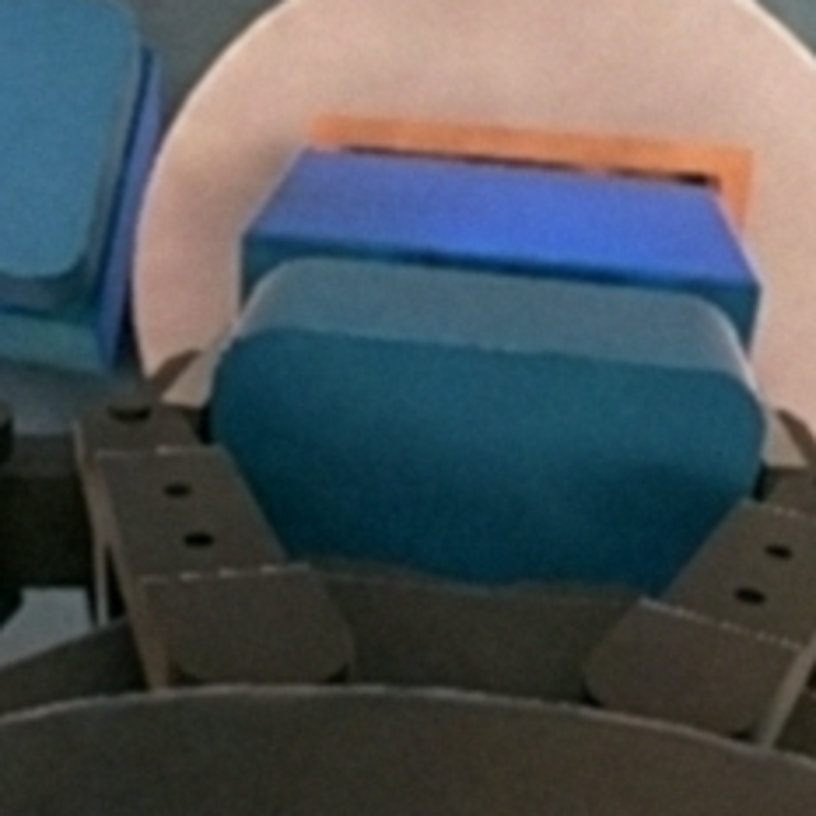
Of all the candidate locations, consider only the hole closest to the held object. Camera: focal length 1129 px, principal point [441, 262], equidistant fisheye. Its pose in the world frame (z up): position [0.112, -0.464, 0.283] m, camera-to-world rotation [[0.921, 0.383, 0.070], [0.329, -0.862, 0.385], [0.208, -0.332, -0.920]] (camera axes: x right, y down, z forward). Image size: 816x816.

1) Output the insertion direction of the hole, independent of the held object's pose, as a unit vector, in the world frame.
[0.00, 0.70, -0.72]
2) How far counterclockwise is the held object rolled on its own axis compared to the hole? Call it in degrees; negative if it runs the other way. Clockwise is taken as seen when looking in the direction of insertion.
-1
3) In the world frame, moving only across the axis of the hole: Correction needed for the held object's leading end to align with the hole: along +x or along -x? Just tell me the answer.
+x
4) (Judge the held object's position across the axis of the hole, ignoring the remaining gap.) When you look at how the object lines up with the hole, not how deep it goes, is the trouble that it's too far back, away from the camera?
No
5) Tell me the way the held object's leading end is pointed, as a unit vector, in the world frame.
[-0.01, 0.69, -0.72]
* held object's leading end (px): [488, 357]
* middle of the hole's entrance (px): [516, 335]
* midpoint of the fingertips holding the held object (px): [484, 417]
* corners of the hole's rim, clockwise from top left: [338, 144], [722, 175], [671, 500], [333, 473]
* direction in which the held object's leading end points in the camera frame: [0.07, -0.36, 0.93]
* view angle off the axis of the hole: 25°
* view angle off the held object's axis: 26°
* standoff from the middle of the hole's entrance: 18.4 mm
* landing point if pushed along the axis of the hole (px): [492, 309]
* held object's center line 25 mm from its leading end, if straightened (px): [480, 437]
